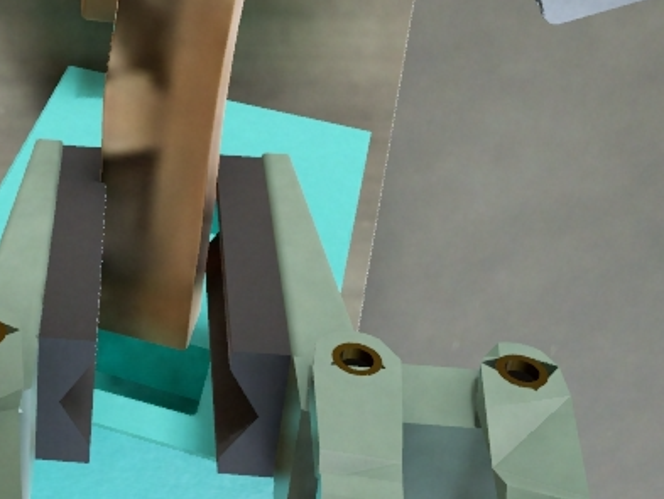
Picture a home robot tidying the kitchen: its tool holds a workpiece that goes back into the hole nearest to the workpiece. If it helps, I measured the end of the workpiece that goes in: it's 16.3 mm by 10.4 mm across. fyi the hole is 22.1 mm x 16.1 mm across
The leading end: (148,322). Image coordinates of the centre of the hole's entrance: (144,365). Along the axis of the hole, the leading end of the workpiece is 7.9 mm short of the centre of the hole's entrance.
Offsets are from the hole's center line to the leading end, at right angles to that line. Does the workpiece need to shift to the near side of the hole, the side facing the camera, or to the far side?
near
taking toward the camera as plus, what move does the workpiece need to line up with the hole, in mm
+2.7 mm
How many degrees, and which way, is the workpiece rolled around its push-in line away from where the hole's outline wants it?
2.4° clockwise.
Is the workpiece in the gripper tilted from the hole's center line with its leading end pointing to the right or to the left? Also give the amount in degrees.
right, 1.3°
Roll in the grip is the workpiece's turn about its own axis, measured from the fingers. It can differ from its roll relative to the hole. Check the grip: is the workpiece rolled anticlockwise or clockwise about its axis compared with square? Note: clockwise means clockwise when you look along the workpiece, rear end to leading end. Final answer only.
clockwise
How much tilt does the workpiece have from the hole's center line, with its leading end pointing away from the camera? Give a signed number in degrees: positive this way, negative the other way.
-0.2
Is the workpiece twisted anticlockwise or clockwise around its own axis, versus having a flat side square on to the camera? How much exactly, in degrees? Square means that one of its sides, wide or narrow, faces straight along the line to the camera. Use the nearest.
clockwise, 13.1°
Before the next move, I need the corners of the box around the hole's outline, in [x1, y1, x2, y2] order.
[70, 317, 215, 417]
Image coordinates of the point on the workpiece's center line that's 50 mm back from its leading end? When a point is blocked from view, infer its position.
(170,85)
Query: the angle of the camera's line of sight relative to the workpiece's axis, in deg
44.5°
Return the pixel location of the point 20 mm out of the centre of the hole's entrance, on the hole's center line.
(154,282)
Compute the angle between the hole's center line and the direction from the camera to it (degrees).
42.4°
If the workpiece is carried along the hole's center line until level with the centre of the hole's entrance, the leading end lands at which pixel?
(144,353)
